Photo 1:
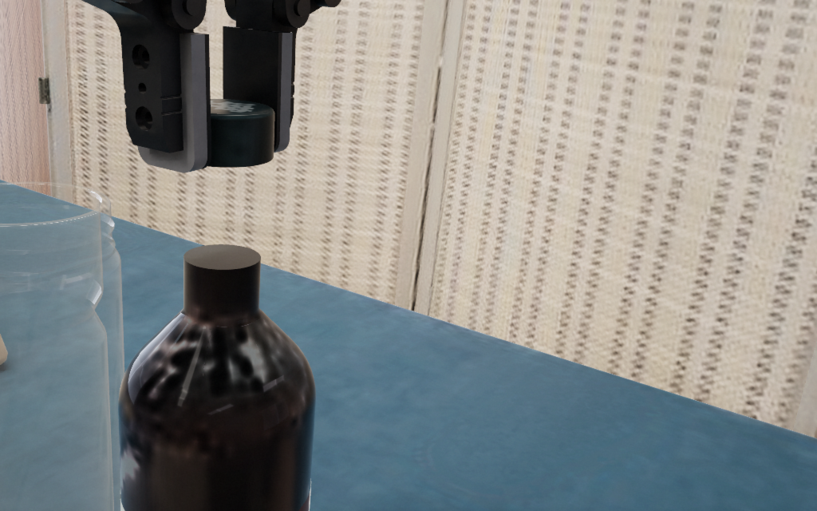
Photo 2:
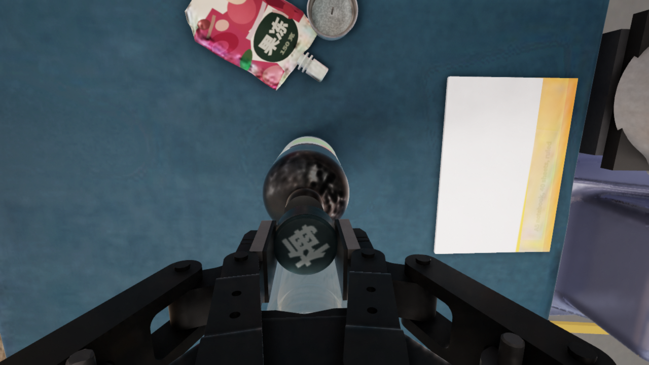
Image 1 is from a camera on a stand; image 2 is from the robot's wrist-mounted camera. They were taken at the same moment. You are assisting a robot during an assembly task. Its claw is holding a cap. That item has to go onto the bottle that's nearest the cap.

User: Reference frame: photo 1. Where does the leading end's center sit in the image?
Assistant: [223, 155]
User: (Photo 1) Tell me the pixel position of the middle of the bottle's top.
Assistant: [222, 256]
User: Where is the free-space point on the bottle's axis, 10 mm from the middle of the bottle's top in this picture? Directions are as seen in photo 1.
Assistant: [223, 226]
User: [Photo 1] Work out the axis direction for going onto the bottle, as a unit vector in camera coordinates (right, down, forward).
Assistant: [-0.09, 0.94, 0.32]
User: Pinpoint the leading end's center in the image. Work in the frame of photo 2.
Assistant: [305, 233]
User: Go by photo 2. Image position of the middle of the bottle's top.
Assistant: [304, 214]
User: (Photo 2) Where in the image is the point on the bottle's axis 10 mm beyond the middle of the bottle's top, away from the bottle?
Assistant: [303, 220]
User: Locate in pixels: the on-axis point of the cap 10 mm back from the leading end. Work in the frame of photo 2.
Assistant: [305, 242]
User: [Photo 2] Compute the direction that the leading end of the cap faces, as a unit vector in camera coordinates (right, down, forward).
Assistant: [-0.05, -0.23, 0.97]
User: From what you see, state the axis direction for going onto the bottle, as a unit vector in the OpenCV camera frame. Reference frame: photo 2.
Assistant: [-0.04, -0.23, 0.97]
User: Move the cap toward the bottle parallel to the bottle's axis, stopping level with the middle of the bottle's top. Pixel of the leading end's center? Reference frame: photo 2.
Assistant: [306, 212]
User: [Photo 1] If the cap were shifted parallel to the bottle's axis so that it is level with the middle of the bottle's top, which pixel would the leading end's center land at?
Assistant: [222, 258]
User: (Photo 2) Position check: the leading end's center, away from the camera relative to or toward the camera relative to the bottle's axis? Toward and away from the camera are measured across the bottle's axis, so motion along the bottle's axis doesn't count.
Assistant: toward
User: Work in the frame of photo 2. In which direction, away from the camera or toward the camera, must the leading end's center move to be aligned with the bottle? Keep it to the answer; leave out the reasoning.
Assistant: away
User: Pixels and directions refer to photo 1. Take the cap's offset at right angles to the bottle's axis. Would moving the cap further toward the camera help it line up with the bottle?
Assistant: No
